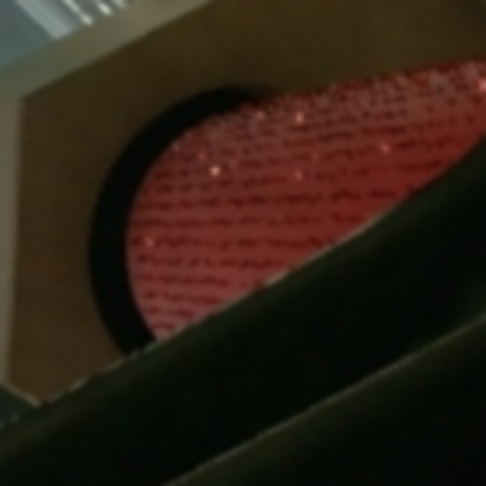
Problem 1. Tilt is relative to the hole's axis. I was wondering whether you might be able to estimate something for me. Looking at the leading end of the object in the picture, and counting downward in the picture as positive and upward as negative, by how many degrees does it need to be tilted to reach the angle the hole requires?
-5.0°
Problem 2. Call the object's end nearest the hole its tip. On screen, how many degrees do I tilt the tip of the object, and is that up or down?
5.0°, up
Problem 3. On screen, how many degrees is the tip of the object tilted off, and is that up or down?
5.0°, down
